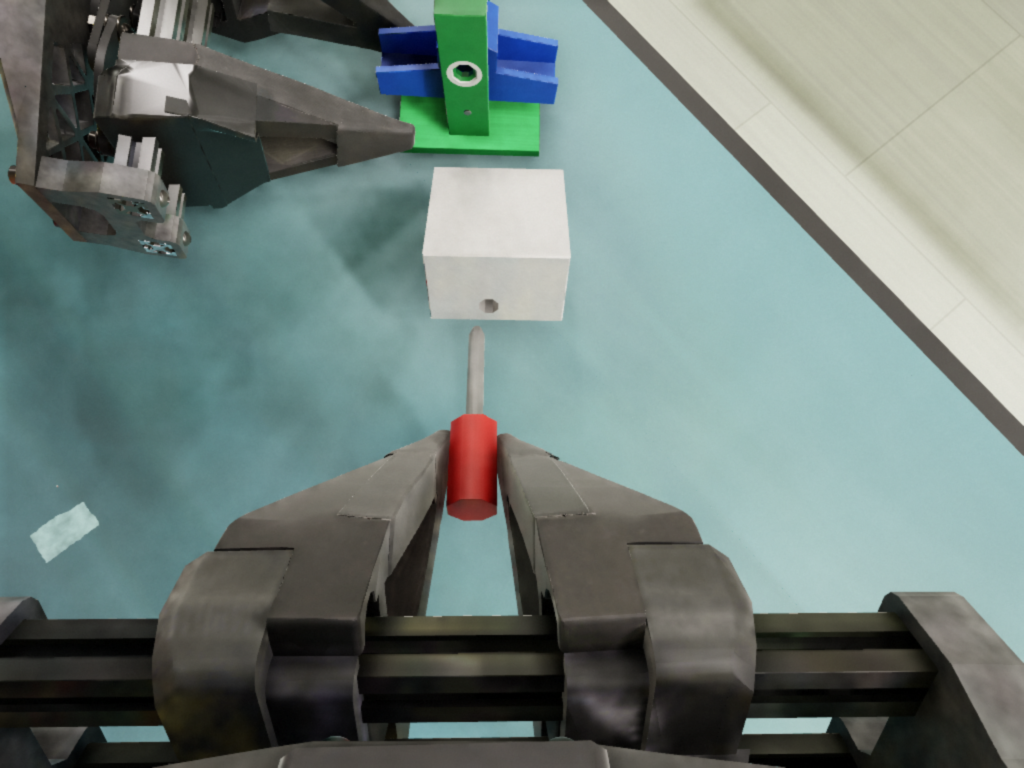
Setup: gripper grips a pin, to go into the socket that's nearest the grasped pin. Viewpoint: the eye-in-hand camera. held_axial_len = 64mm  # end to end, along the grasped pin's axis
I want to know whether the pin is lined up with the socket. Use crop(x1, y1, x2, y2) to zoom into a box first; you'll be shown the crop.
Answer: crop(430, 280, 560, 410)
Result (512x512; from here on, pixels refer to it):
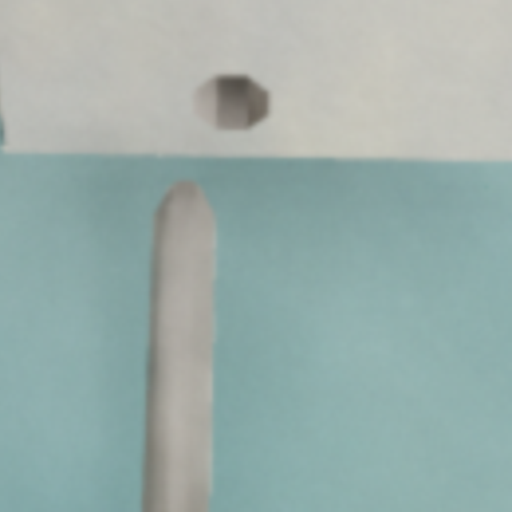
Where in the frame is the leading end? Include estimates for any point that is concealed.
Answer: [185, 188]
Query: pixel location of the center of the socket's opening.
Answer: [231, 103]
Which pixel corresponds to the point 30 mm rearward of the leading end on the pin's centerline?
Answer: [176, 485]
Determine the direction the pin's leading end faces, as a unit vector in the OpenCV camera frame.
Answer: [-0.02, -0.80, 0.60]
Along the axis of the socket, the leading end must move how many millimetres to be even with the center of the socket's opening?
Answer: 7.2 mm
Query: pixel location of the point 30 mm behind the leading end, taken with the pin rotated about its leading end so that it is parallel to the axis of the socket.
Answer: [170, 487]
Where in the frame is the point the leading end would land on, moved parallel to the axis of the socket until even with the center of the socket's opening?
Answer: [188, 124]
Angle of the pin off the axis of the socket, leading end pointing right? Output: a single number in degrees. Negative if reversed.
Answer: -1
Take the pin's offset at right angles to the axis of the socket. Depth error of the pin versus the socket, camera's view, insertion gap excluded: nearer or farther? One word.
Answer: farther
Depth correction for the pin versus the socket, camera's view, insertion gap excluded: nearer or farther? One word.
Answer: nearer
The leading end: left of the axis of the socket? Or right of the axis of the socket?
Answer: left
